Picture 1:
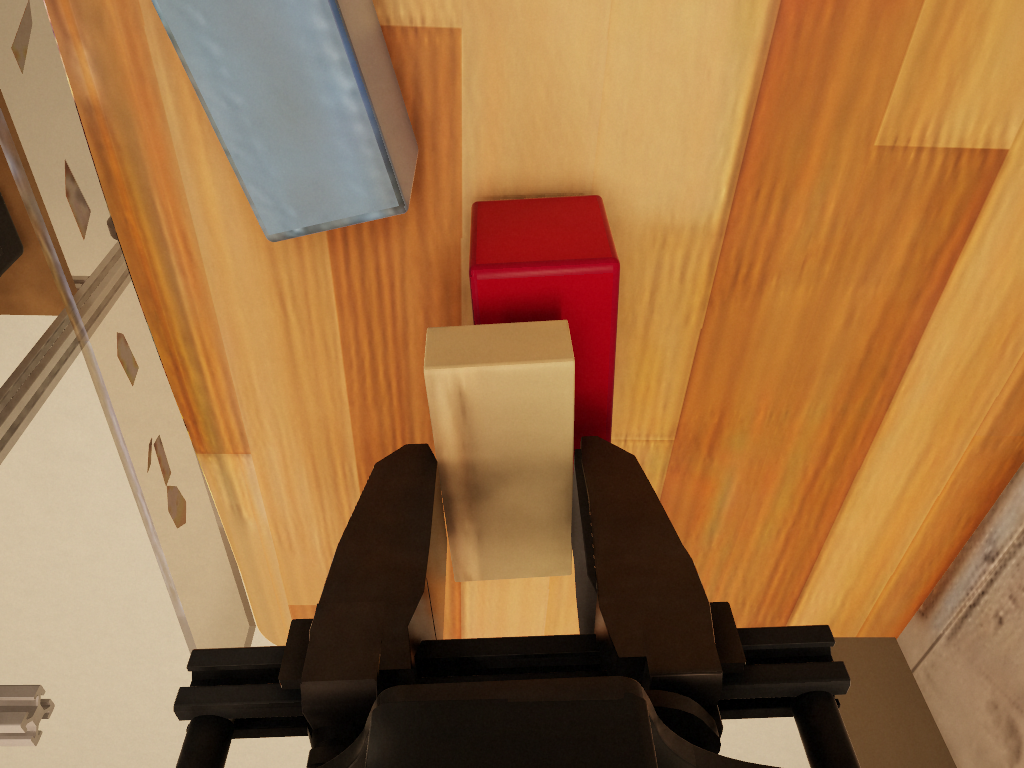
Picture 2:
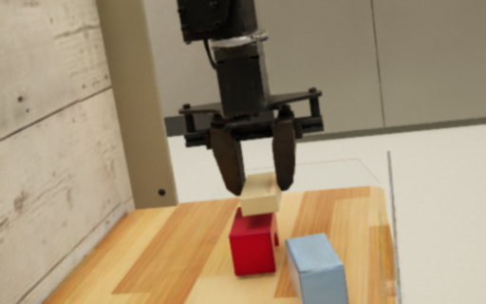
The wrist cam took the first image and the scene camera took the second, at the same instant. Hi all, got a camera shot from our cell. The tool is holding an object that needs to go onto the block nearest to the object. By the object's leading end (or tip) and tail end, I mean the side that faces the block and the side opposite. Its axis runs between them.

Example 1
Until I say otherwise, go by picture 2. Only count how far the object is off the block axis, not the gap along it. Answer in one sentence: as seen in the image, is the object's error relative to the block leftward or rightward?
Its error is rightward.

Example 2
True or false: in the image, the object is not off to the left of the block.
True

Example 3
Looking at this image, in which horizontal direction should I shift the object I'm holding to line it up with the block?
To the left.

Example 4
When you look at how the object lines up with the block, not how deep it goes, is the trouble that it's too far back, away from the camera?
Yes

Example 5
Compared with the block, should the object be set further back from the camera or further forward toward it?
Further forward

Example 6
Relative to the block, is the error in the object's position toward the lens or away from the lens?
Away from the lens
